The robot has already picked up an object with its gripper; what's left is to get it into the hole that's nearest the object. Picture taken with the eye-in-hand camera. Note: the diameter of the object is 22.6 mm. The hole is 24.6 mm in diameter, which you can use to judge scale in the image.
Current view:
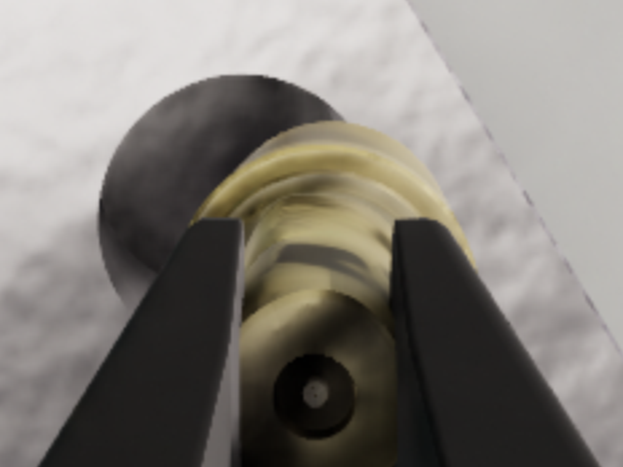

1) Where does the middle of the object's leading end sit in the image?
[335, 241]
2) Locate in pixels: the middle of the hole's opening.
[241, 218]
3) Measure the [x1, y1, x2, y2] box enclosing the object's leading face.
[216, 119, 454, 362]
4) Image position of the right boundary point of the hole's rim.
[384, 214]
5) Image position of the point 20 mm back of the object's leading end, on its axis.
[325, 305]
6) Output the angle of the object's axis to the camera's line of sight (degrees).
13 deg
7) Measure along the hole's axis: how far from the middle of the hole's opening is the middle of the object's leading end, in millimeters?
Unclear from nearly end-on: probably 0 to 15 mm. A look from the side would help.
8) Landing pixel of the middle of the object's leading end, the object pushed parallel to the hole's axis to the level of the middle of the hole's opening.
[328, 230]
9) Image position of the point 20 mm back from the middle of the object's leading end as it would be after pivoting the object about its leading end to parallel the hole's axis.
[375, 304]
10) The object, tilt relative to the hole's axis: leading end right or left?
right
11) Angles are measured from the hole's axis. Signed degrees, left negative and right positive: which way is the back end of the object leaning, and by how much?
-10°
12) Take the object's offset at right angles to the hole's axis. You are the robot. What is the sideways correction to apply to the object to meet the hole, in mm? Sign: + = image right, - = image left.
-7.5 mm
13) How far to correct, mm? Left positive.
7.5 mm
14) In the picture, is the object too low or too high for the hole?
It's too low in the picture.
